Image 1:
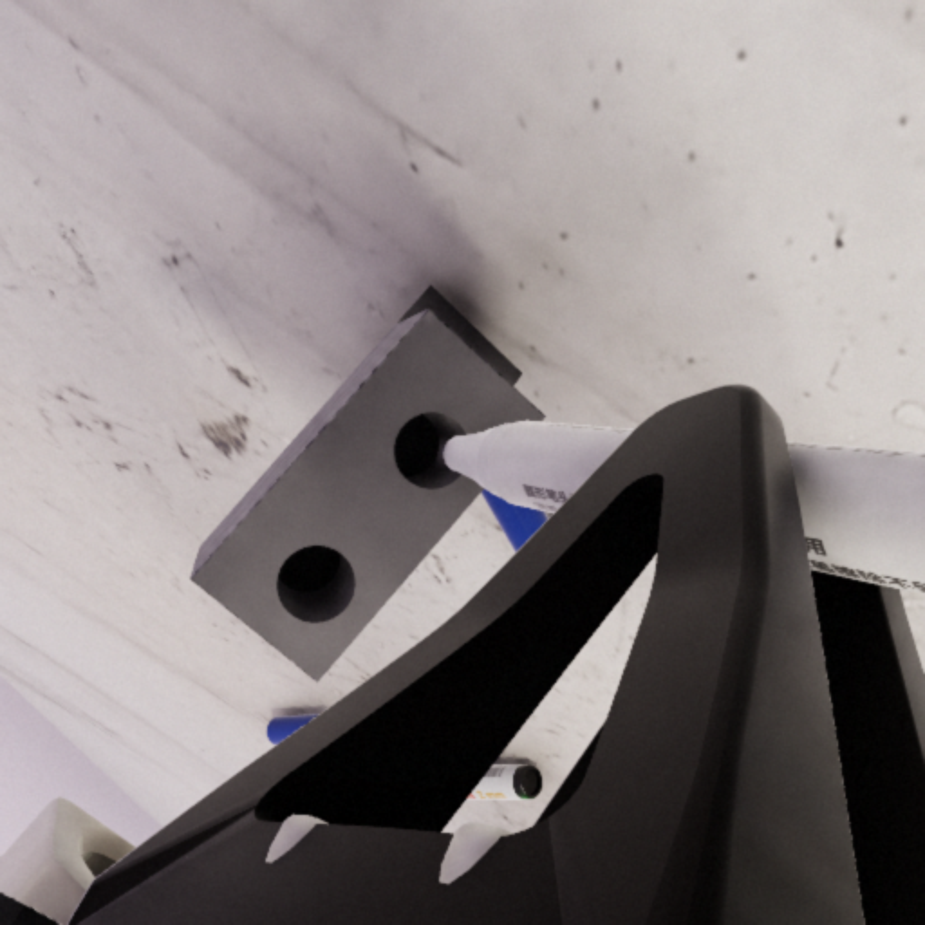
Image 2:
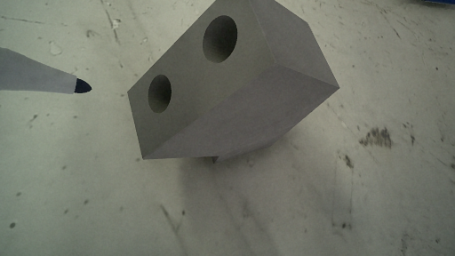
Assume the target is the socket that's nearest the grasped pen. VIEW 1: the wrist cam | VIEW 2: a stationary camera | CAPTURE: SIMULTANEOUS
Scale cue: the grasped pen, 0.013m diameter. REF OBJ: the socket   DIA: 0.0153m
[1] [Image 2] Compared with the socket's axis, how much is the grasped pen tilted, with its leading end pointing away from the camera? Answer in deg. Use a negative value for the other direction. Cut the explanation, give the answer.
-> -15

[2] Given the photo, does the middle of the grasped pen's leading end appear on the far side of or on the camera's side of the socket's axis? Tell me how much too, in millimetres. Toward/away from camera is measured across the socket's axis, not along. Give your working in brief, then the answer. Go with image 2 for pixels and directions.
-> Leading end at (92, 89), socket at (159, 94)
Gap along the axis ≈ 26.7 mm
Pushed straight in, it lands at (161, 98)
Its miss has a component of 3.0 px towards the camera
Scale that way ≈ 1.53 px/mm
Offset = 3.0 / 1.53 = 2.0 mm
Final answer: Camera's side, 2.0 mm

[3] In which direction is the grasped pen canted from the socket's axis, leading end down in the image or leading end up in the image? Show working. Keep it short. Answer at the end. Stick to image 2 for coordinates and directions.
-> Leading end at (92, 89)
20 mm back along its center line: (15, 72)
If it were straight, that would be at (17, 78)
The difference has a component of 6.4 px up in the image
At about 3.67 px/mm, that's 6.4 / 3.67 = 1.7 mm
Its rear end leans asin(1.7 / 20) = 5° that way, so its leading end points down in the image
Final answer: Down
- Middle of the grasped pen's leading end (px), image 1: (445, 451)
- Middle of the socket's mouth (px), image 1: (432, 450)
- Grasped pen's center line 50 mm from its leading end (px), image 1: (612, 476)
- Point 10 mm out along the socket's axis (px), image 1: (441, 453)
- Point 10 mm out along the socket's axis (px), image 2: (136, 90)
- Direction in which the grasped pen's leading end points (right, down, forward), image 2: [0.81, 0.16, 0.56]
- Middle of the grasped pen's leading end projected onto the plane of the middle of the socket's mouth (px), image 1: (420, 445)

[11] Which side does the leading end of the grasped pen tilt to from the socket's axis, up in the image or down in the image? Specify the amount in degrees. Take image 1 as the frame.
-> Up, 1°

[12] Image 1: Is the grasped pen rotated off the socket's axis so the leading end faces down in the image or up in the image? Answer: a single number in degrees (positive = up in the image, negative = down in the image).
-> +1
